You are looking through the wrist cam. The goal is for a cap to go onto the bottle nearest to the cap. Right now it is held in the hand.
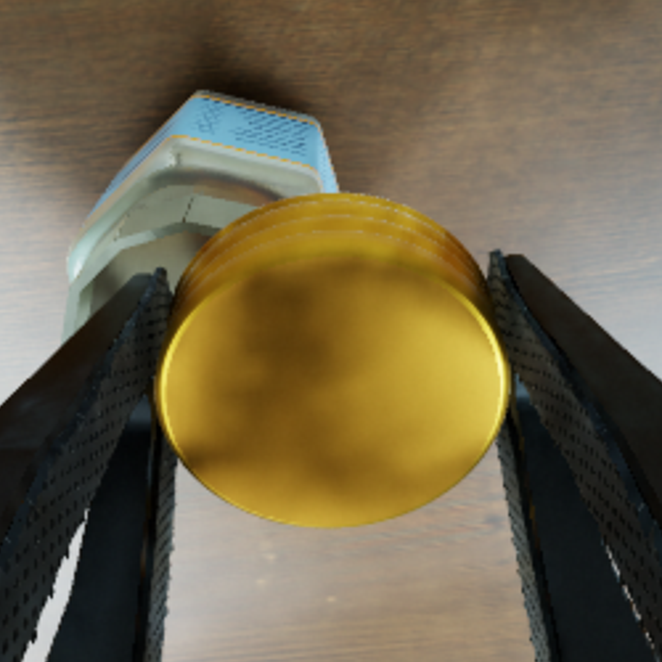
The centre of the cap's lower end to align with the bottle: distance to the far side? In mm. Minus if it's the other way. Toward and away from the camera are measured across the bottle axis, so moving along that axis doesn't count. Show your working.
Leading end at (332, 336), bottle at (196, 342)
Gap along the axis ≈ 4.3 mm
Pushed straight on, it lands at (332, 317)
Its miss has a component of 40.6 px to the near side
Scale that way ≈ 6.55 px/mm
Offset = 40.6 / 6.55 = 6.2 mm
So: +6.2
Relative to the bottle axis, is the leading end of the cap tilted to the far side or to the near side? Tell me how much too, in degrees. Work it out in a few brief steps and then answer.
Leading end at (332, 336)
10 mm back along its center line: (334, 392)
If it were straight, that would be at (333, 389)
The difference has a component of 3.4 px to the far side
At about 7.44 px/mm, that's 3.4 / 7.44 = 0.5 mm
Its rear end leans asin(0.5 / 10) = 3° that way, so its leading end points to the near side
So: 3° to the near side
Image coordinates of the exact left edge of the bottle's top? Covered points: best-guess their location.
(60, 327)
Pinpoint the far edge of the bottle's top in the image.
(184, 449)
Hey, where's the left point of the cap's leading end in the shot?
(167, 319)
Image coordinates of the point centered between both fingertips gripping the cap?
(332, 305)
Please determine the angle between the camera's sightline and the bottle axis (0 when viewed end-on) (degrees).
36
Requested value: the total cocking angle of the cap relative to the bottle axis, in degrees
3
